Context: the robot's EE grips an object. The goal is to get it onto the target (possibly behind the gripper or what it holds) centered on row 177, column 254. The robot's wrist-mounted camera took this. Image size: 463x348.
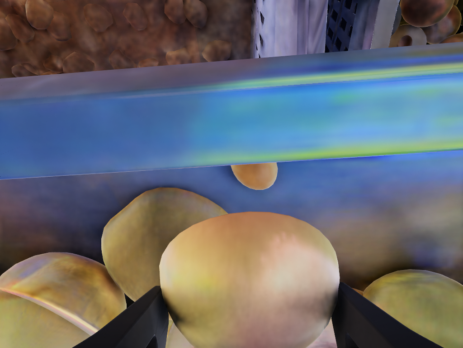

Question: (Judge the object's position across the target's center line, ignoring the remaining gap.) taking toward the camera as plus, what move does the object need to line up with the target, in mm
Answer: +8.1 mm
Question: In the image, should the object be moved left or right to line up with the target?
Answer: Right
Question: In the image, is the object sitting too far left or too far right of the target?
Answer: Left
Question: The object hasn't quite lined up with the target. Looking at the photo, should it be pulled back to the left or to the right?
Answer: It should be pulled back to the right.
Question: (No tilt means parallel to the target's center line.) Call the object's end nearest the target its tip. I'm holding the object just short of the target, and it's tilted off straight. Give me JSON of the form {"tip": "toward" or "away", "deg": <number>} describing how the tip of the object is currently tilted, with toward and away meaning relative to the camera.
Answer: {"tip": "toward", "deg": 4}
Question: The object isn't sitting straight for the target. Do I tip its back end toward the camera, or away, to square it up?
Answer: Toward
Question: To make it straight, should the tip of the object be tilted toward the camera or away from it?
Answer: The tip should be tilted 4° away from the camera.
